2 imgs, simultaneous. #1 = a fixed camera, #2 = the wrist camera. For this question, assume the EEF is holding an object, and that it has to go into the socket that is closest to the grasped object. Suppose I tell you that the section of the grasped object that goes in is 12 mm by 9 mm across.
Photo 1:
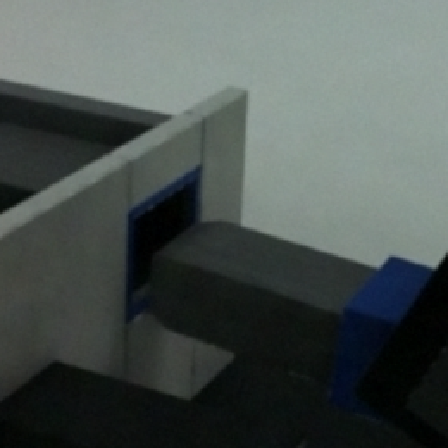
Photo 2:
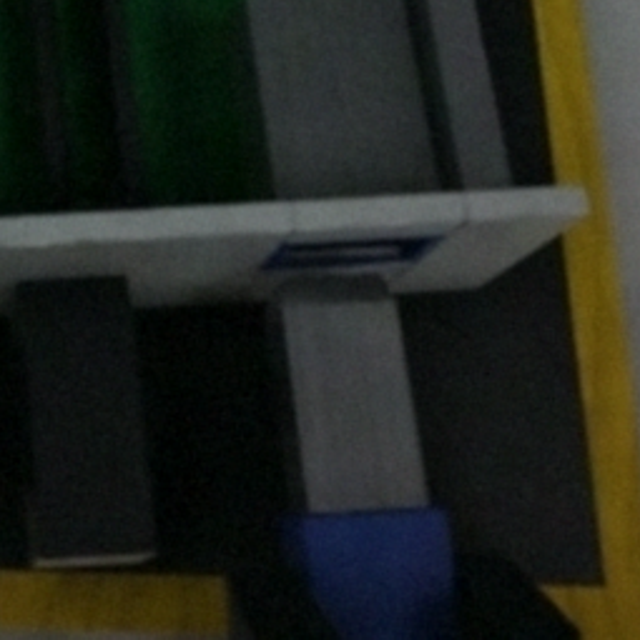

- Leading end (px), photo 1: (170, 265)
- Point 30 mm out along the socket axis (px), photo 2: (402, 558)

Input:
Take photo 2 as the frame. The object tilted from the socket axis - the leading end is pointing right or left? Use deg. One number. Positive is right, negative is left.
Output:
1

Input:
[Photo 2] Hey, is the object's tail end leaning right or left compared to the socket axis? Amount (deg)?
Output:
Left, 1°
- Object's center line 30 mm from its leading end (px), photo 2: (370, 587)
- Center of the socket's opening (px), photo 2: (351, 253)

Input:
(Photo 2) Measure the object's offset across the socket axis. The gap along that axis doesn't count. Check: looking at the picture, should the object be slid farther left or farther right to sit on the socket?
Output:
Farther right
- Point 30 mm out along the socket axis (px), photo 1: (412, 305)
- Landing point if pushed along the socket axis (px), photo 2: (320, 257)
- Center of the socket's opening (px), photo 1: (164, 243)

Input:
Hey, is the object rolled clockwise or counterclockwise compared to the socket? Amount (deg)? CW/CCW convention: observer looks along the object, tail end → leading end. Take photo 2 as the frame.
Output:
Counterclockwise, 1°
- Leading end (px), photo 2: (324, 279)
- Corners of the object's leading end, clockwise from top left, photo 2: (265, 287), (279, 278), (386, 271), (368, 281)
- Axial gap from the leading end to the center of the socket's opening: 2.4 mm
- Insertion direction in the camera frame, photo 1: [-0.90, -0.21, 0.37]

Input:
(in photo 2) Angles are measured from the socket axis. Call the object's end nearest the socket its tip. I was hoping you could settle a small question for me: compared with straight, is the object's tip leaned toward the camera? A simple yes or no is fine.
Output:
Yes

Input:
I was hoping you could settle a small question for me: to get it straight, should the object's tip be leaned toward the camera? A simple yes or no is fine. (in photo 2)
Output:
No
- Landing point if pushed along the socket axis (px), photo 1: (152, 261)
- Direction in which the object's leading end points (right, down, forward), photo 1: [-0.90, -0.27, 0.34]
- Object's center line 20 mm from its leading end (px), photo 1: (333, 319)

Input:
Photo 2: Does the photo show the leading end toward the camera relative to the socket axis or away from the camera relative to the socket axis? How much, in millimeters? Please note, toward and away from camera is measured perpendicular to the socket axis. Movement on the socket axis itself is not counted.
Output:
Away, 0.3 mm

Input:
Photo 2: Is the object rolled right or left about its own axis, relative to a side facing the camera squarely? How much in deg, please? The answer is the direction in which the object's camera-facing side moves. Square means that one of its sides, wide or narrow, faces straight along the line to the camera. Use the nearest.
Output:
Right, 13°
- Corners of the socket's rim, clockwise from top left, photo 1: (136, 221), (194, 182), (190, 263), (134, 307)
